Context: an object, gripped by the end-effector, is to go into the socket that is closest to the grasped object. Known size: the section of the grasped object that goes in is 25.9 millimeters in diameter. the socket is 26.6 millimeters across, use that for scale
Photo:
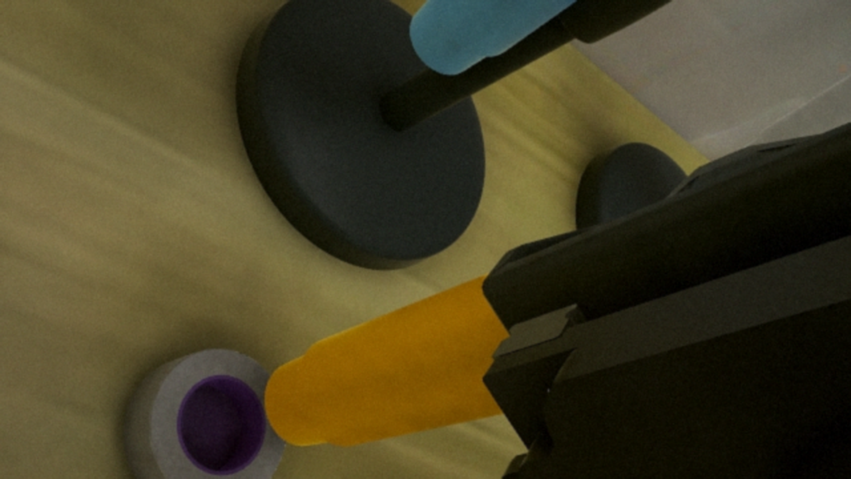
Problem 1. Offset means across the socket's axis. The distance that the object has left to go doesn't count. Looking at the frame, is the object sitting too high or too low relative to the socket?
Too high
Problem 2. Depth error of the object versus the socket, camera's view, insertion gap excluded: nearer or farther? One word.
farther
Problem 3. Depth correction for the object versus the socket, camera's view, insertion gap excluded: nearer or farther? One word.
nearer
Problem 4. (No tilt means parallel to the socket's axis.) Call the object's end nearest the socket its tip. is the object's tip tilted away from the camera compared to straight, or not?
no
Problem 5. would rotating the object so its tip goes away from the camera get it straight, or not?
yes
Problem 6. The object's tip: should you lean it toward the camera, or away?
away
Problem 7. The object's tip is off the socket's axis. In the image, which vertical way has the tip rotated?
Down
